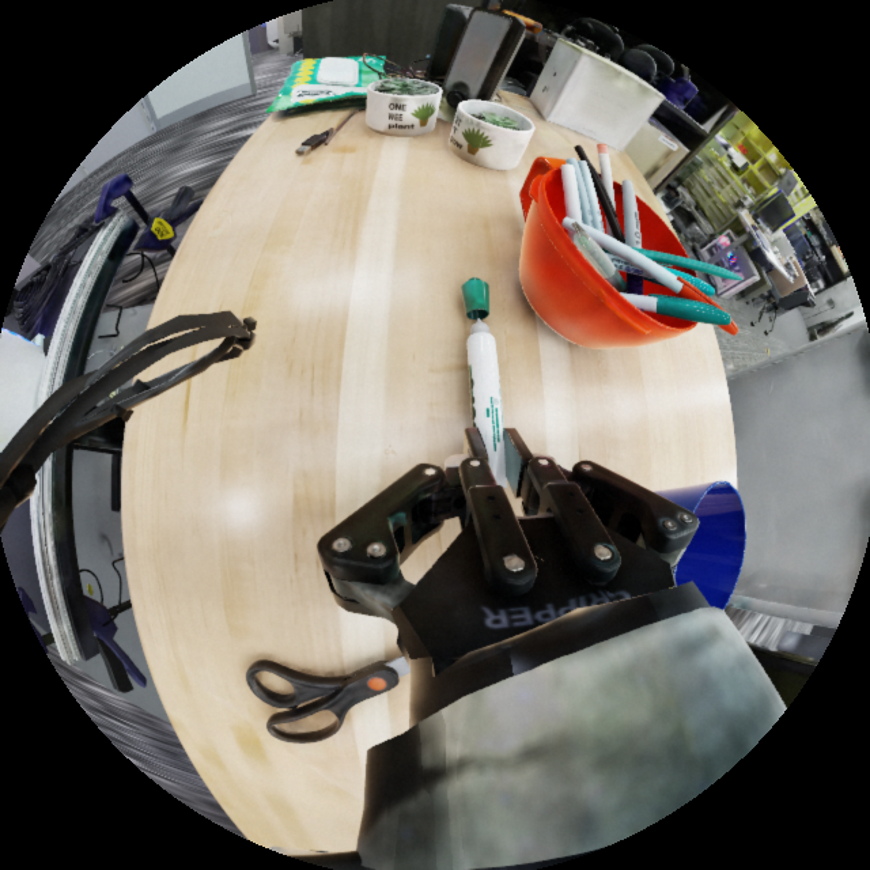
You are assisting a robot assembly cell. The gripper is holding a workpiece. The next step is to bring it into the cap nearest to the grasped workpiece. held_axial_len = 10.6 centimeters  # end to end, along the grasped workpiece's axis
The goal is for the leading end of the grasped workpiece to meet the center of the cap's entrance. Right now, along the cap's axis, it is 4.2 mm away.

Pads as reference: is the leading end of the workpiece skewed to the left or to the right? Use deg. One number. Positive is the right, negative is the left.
-1
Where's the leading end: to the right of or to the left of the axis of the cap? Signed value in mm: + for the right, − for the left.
0
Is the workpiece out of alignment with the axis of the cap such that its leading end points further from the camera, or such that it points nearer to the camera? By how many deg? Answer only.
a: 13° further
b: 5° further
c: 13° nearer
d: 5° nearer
b
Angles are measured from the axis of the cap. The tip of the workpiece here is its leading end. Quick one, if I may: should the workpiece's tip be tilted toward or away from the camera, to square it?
Toward
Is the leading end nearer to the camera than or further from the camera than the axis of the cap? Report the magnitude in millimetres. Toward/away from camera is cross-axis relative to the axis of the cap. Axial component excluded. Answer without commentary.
nearer, 2 mm
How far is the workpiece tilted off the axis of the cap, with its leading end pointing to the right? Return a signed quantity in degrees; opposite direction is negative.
0
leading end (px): (478, 318)
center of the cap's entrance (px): (477, 314)
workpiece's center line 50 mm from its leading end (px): (485, 391)
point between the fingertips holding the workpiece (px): (488, 443)
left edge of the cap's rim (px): (467, 315)
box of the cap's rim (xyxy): [467, 309, 488, 319]
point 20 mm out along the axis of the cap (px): (480, 341)
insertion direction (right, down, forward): [-0.03, -0.99, 0.13]
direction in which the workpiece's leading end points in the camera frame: [-0.02, -0.98, 0.22]
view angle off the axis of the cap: 60°
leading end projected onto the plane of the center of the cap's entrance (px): (478, 313)
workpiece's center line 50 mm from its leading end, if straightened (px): (485, 393)
